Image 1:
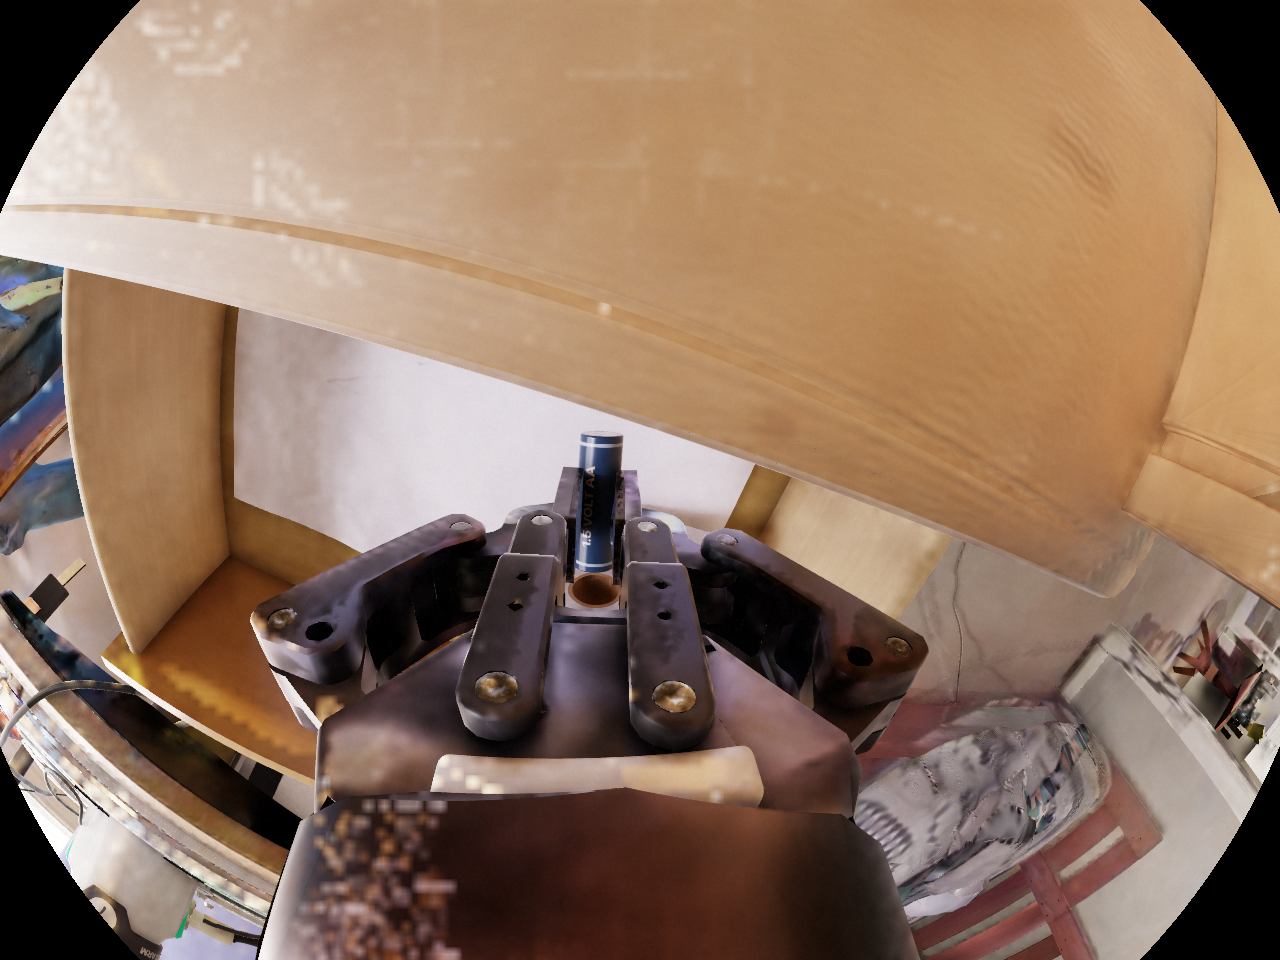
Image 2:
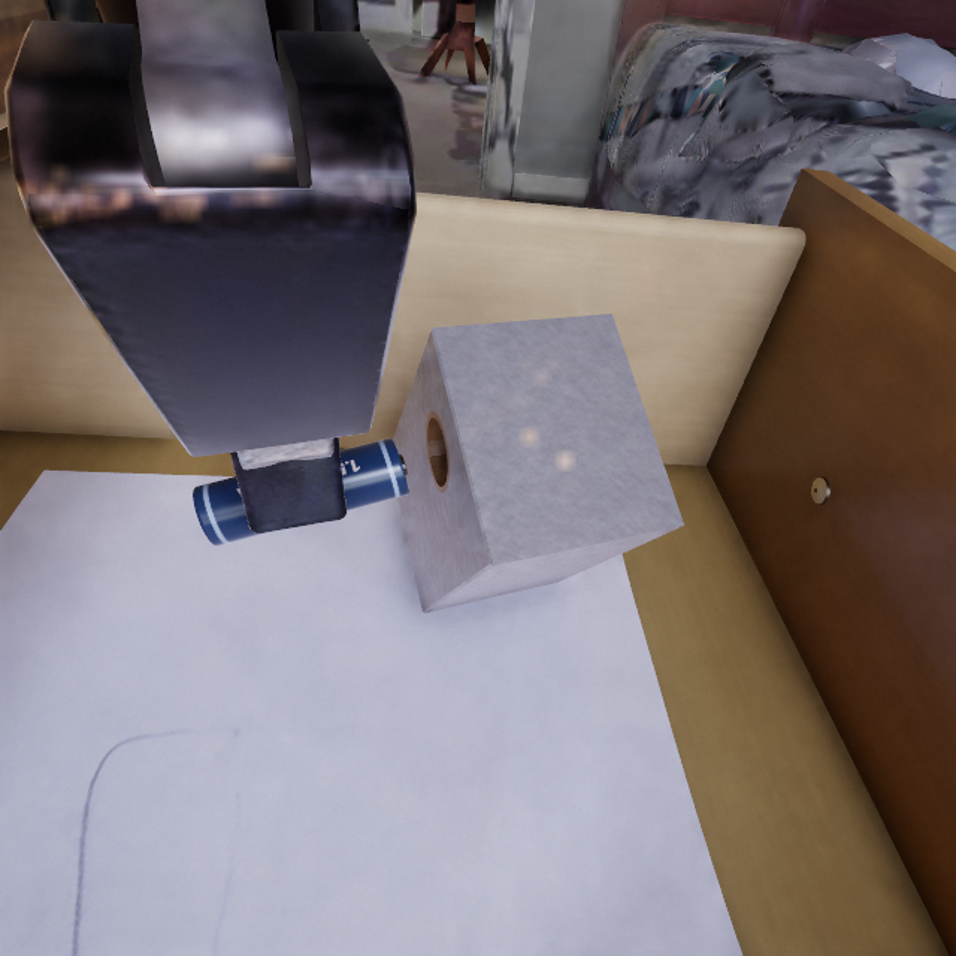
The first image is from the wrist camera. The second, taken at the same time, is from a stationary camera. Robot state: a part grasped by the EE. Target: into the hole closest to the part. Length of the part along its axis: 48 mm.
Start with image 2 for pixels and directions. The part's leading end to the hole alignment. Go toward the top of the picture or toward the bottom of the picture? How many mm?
2 mm up
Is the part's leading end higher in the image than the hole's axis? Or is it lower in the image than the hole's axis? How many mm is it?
2 mm lower
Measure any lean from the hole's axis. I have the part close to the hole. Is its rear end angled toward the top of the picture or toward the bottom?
Bottom
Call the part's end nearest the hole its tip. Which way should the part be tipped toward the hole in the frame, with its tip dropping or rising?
dropping
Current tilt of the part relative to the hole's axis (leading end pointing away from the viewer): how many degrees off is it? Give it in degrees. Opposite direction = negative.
-8
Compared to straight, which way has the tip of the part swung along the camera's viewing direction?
Toward the camera
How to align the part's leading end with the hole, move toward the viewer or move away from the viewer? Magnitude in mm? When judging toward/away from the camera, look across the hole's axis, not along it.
1 mm toward
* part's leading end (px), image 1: (593, 567)
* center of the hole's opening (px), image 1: (595, 589)
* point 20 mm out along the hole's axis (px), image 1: (596, 542)
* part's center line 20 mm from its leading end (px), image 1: (596, 514)
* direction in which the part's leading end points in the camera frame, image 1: [-0.08, 0.97, 0.25]
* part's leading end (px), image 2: (405, 465)
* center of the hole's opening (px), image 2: (437, 452)
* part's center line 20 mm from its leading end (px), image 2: (324, 487)
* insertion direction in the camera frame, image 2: [0.94, -0.15, 0.32]
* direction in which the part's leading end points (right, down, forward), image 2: [0.95, -0.27, 0.17]
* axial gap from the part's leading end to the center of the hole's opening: 8 mm
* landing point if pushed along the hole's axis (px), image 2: (437, 460)
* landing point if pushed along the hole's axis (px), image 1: (593, 586)
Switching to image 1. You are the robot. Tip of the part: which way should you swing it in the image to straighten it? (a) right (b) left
a
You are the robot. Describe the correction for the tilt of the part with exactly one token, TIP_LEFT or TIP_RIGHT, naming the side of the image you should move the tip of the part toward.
TIP_RIGHT
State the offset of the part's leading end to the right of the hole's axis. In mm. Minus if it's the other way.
-1
